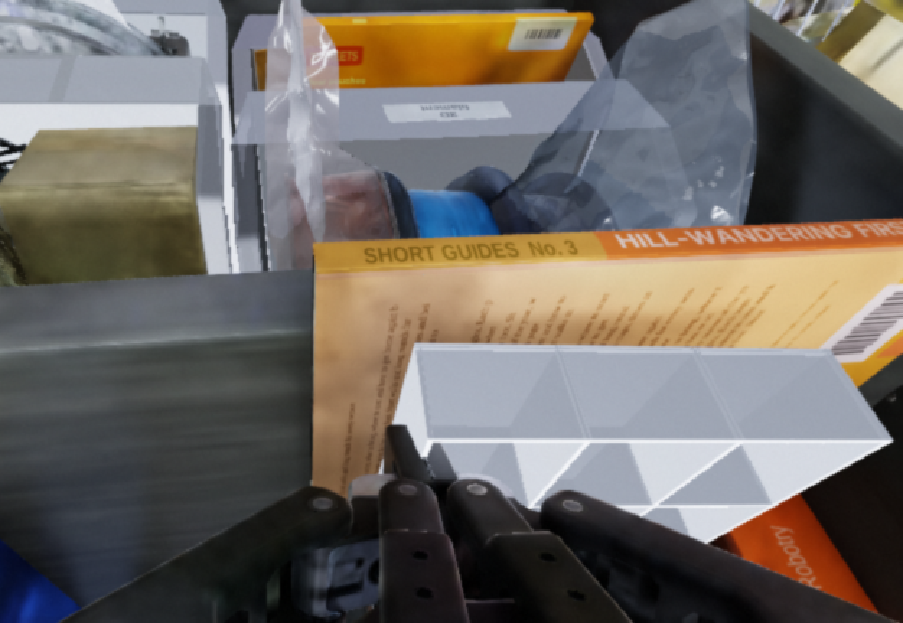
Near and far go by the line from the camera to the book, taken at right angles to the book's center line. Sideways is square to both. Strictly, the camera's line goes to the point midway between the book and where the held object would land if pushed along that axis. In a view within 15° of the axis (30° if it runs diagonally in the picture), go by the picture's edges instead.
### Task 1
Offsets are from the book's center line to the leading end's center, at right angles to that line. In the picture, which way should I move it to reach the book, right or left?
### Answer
right

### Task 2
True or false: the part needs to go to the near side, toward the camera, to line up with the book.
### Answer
False

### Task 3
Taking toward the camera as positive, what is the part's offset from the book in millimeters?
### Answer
16 mm

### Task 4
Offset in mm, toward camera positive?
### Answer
16 mm

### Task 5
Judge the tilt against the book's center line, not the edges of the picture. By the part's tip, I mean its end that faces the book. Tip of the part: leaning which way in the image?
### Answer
Right

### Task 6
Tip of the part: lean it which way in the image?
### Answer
Left

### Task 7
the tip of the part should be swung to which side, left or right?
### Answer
left
